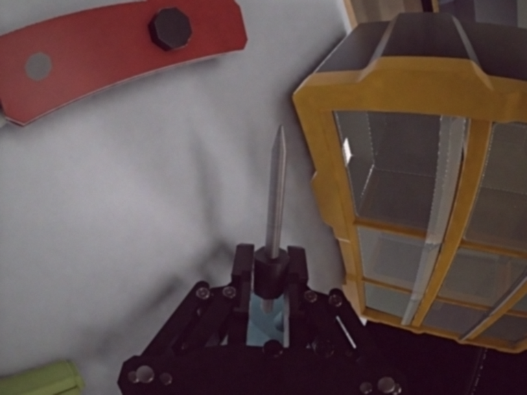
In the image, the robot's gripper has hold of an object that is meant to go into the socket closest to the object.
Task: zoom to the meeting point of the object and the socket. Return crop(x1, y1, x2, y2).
crop(200, 210, 360, 370)
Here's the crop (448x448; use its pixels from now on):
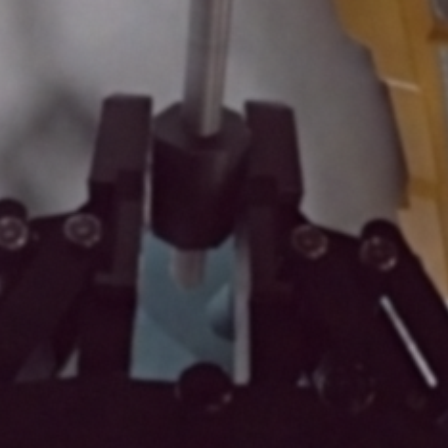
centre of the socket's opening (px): (255, 310)
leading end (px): (186, 284)
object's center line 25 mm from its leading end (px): (196, 176)
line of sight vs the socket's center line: 42°
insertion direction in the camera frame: [0.08, 0.93, 0.35]
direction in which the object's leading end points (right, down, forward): [-0.05, 0.93, 0.37]
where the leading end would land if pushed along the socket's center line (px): (191, 322)
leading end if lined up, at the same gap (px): (254, 272)
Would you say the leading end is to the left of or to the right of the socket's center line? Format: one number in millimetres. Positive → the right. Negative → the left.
-12.0
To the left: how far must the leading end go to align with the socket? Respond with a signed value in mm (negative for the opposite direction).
-12.0
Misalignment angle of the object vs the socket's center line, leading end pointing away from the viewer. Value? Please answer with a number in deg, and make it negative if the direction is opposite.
1
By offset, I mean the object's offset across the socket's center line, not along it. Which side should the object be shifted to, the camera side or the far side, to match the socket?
The far side, 1.7 mm.
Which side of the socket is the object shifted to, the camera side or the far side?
The camera side, 1.7 mm.
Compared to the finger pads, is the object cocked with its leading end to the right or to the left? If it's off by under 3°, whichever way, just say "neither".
neither
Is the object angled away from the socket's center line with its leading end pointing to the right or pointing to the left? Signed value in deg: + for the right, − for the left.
-8
